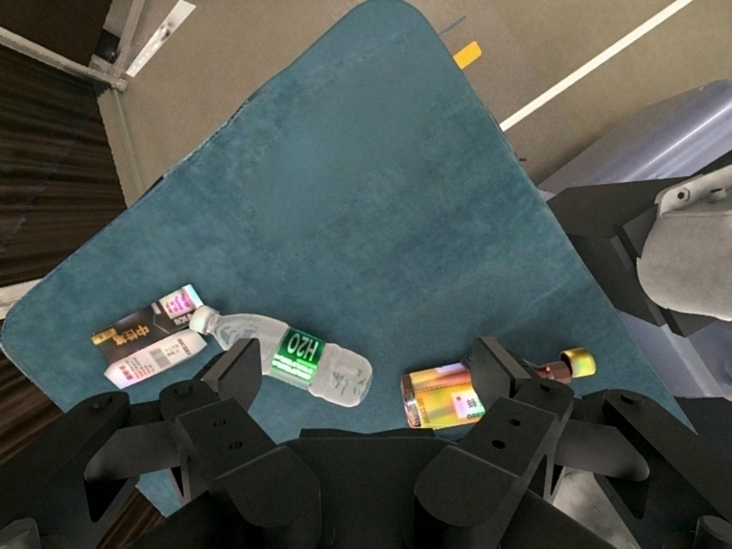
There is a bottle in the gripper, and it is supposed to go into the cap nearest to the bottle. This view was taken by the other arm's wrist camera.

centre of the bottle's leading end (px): x=565, y=371
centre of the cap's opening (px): x=566, y=364
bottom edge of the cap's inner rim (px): x=570, y=376
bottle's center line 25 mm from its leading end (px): x=545, y=375
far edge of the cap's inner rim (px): x=561, y=365
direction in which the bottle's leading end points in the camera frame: [0.97, -0.22, -0.06]
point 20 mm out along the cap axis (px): x=550, y=367
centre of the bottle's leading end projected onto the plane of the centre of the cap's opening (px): x=567, y=371
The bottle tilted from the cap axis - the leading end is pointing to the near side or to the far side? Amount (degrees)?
0°
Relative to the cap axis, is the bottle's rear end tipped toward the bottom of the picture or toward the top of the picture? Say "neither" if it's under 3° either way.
neither
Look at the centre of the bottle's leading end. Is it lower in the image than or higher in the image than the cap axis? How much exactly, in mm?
8 mm lower
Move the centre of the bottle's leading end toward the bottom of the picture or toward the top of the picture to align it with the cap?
up
